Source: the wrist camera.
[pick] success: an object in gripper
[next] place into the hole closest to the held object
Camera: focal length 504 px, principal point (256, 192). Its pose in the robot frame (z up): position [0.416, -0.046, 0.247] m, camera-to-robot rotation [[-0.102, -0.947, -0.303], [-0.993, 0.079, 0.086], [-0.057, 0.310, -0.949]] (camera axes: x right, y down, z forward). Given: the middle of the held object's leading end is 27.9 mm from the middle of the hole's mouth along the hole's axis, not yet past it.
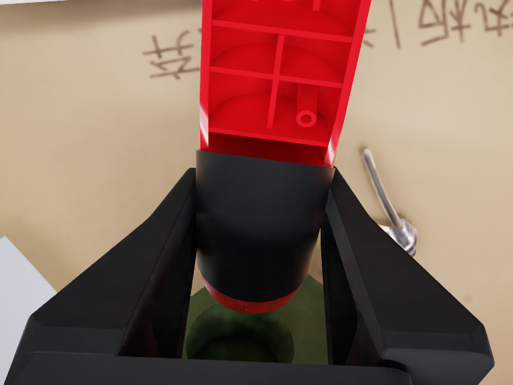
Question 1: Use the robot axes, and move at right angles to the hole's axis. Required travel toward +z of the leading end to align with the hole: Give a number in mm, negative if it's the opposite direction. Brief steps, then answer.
Move to the right ≈ 0.0 mm, along [-0.23, -0.97, 0.00]
Move away from the viewer ≈ -13.1 mm, along [0.41, -0.10, -0.90]
z: 0.0 × 0.0 + -13.1 × -0.9 = 11.8 mm
=> 11.8
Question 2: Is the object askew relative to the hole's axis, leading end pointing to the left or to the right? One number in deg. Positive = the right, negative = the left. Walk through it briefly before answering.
Leading end at (251, 271)
50 mm back along its center line: (265, 164)
If it were straight, that would be at (266, 165)
The difference has a component of 2.1 px to the left
At about 3.47 px/mm, that's 2.1 / 3.47 = 0.6 mm
Its back end leans asin(0.6 / 50) = 1° that way, so its leading end points to the right
=> 1
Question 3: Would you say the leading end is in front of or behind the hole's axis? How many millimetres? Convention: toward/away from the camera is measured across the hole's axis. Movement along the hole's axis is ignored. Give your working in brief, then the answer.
Leading end at (251, 271), hole at (240, 344)
Gap along the axis ≈ 27.9 mm
Pushed straight in, it lands at (244, 315)
Its miss has a component of 30.1 px away from the viewer
Scale that way ≈ 2.31 px/mm
Offset = 30.1 / 2.31 = 13.0 mm
=> Behind, 13.0 mm
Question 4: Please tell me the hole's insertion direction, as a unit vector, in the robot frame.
[-0.88, 0.21, -0.43]
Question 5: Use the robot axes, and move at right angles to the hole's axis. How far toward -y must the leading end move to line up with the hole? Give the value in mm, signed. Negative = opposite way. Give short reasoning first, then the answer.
Move to the right ≈ 0.0 mm, along [-0.23, -0.97, 0.00]
Move away from the viewer ≈ -13.1 mm, along [0.41, -0.10, -0.90]
y: 0.0 × -0.97 + -13.1 × -0.1 = 1.3 mm
=> -1.3
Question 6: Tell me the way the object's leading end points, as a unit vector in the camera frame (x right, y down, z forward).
[-0.09, 0.73, 0.68]
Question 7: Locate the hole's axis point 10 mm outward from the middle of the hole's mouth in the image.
(242, 330)
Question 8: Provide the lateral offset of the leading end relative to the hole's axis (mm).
13.1 mm
